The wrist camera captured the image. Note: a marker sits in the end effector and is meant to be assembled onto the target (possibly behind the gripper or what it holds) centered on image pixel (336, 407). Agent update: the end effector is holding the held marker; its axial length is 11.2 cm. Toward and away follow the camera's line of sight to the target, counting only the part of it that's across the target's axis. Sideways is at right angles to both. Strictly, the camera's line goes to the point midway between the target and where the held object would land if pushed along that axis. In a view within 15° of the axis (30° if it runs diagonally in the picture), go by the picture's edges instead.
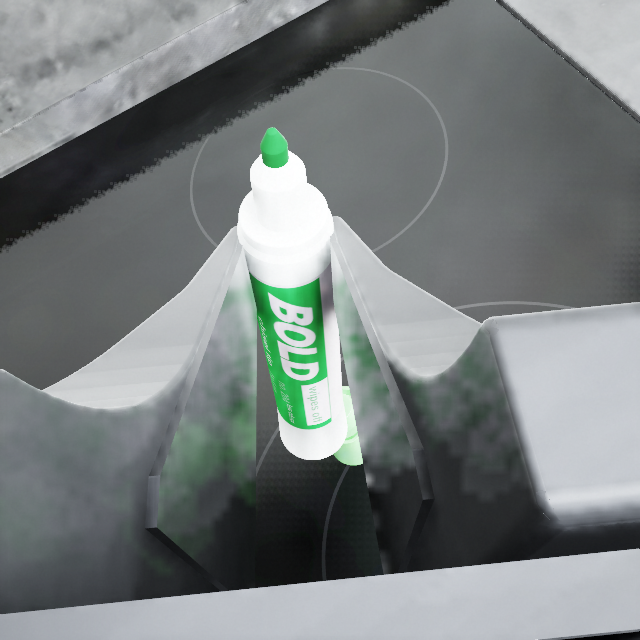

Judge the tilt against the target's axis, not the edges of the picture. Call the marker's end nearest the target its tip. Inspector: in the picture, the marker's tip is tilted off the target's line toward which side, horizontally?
Left
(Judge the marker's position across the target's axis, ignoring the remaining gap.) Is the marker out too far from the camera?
No
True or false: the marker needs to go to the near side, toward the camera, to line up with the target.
False
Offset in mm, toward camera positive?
4.0 mm
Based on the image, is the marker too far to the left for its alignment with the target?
Yes
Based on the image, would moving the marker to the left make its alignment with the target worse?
Yes
